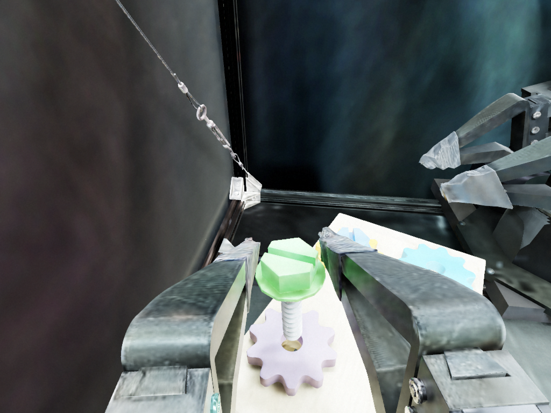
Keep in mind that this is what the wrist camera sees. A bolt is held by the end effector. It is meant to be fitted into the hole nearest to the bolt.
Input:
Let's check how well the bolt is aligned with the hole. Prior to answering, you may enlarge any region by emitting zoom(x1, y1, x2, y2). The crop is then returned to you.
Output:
zoom(230, 270, 330, 370)
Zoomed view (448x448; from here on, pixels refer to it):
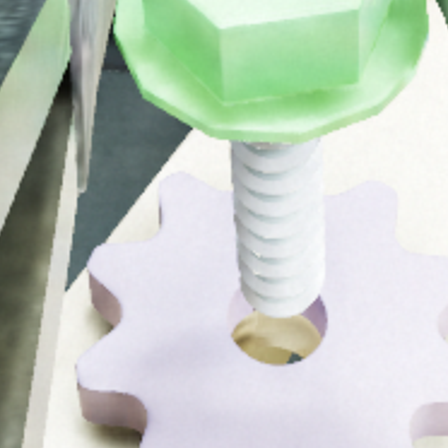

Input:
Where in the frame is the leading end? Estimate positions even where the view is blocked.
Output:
(281, 281)

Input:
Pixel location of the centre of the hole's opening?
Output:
(277, 317)

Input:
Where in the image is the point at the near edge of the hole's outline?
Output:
(275, 365)

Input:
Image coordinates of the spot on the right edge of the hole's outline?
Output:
(327, 320)

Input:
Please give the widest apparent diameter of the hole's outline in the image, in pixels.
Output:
100 px

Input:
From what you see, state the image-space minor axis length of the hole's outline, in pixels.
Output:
91 px

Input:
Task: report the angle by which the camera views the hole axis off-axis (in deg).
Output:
31.8 deg

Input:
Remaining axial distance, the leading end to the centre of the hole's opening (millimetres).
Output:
11 mm

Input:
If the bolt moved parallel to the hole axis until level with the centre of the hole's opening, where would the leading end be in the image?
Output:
(279, 329)

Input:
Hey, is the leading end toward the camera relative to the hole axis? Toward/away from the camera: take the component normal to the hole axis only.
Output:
yes

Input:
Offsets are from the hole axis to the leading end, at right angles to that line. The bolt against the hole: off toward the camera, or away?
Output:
toward the camera

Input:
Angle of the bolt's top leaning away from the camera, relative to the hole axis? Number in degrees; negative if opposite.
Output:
0.4

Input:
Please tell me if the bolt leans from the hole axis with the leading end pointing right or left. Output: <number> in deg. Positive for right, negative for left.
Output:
2.5

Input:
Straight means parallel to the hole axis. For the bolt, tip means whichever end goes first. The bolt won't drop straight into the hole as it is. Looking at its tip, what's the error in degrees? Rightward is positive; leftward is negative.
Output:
+2.5°
